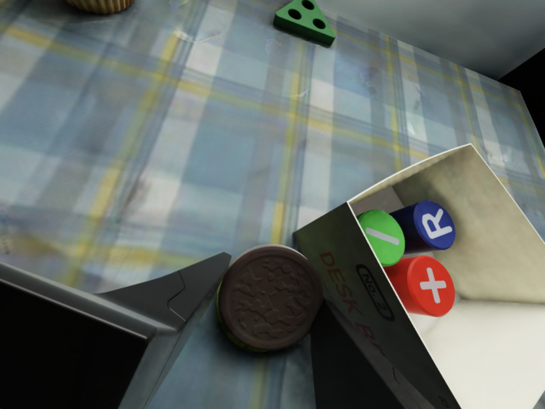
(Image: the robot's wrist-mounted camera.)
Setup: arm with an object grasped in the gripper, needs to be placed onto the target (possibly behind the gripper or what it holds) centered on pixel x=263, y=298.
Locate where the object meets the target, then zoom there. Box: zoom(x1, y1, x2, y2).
zoom(180, 210, 360, 390)
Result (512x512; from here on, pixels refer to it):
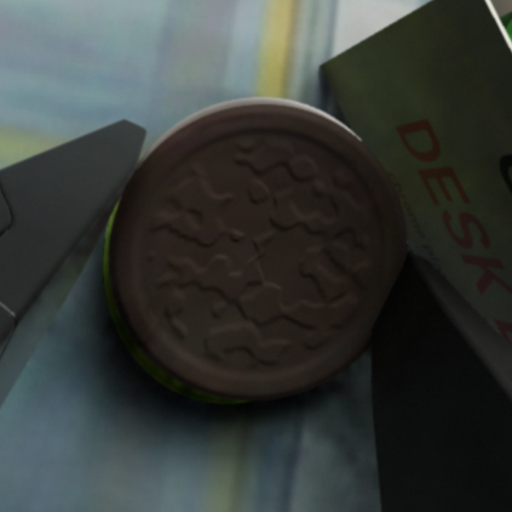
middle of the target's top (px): (238, 252)
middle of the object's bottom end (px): (257, 236)
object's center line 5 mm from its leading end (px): (260, 251)
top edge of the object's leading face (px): (263, 95)
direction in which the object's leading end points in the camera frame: [-0.10, -0.04, 0.99]
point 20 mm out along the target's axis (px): (270, 261)
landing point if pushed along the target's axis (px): (241, 234)

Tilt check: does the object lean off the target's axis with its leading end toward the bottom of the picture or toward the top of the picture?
up

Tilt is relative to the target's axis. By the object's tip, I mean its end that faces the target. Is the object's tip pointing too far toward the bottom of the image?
No

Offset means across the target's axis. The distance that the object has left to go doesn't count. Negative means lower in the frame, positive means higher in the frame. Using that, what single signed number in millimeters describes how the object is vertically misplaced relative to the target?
+2.9 mm

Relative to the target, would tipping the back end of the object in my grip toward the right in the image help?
Yes

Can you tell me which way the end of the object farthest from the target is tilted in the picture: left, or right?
Left
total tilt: 24°
